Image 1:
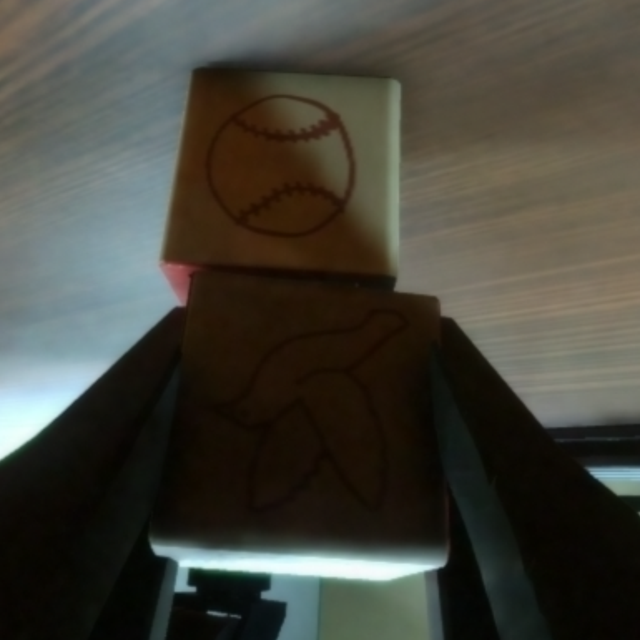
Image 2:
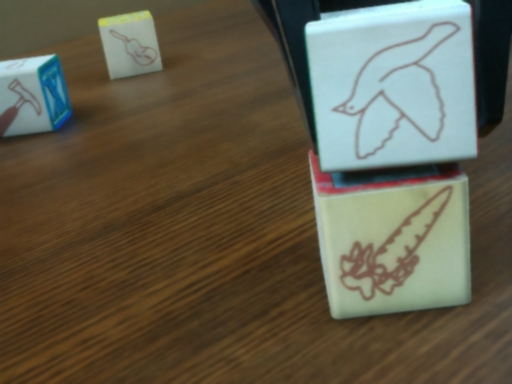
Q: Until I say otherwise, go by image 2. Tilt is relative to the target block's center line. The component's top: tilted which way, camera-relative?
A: Away from the camera.
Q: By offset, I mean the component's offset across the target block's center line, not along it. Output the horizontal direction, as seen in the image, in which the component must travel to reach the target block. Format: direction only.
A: left
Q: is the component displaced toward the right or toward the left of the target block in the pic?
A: toward the right
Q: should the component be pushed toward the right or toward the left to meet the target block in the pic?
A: toward the left
